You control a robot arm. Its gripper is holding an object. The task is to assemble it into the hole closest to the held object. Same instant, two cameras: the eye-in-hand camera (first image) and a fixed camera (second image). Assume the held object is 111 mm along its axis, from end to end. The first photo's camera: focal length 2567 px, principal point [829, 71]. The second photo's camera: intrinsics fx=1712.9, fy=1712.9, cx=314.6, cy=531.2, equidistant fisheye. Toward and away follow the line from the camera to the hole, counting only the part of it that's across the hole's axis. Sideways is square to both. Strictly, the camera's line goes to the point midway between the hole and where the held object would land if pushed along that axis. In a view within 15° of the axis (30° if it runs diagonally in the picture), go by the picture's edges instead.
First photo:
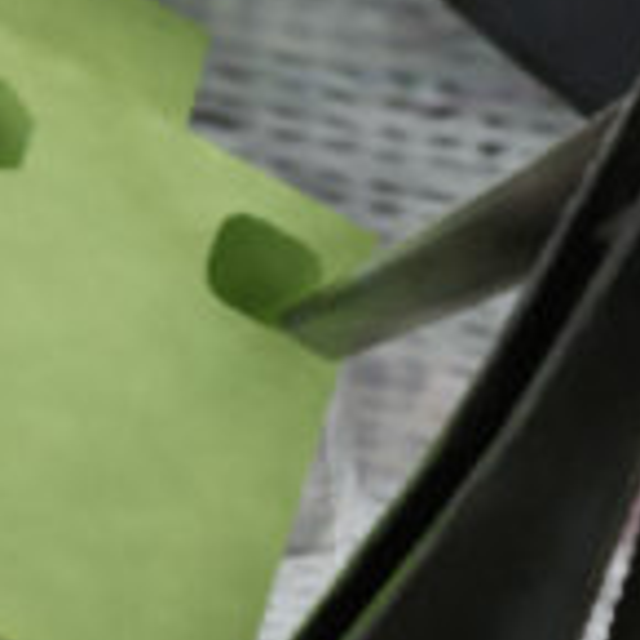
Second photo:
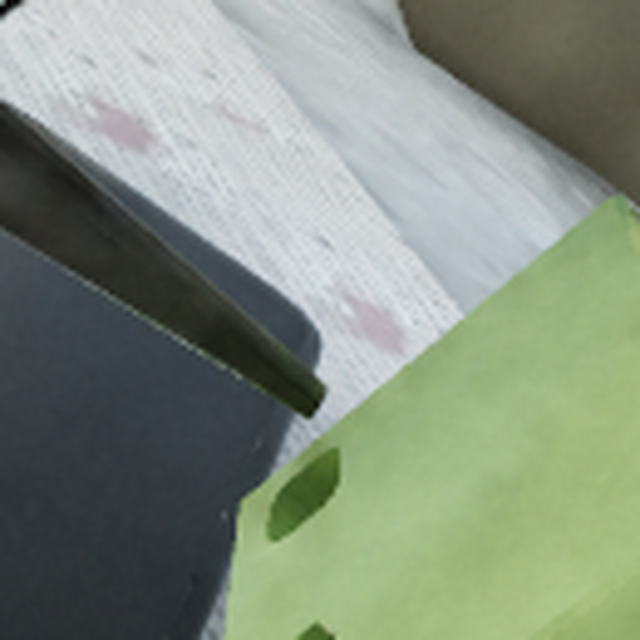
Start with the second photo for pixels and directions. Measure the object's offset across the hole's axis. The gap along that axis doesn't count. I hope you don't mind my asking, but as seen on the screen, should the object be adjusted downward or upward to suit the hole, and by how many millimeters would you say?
Downward, 5.3 mm

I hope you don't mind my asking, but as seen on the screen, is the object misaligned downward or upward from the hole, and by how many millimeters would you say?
Upward, 5.3 mm

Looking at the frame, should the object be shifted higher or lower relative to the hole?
Lower

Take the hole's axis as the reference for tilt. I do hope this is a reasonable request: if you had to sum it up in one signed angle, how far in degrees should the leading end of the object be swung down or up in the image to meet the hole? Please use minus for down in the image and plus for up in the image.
-7°

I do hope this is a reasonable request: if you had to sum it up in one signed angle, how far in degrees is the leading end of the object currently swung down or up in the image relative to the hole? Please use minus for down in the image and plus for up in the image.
+7°

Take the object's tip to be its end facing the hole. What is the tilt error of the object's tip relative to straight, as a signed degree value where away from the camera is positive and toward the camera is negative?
-12°

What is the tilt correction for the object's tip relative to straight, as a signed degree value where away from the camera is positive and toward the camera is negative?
+12°
